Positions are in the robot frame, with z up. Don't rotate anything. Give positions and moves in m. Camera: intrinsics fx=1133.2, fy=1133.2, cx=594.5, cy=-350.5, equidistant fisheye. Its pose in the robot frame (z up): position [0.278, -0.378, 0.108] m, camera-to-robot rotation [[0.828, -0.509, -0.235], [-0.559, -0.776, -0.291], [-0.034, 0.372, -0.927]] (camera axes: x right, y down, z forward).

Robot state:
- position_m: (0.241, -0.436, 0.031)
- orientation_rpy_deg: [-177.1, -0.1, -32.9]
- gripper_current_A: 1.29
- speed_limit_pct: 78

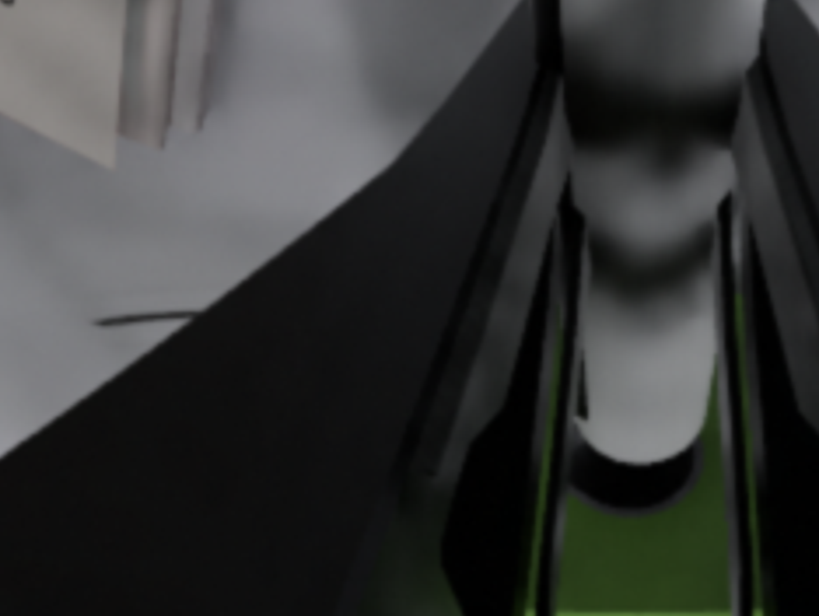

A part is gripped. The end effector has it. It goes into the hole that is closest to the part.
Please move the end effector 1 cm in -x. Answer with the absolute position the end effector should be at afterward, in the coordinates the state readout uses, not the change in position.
(0.231, -0.436, 0.031)
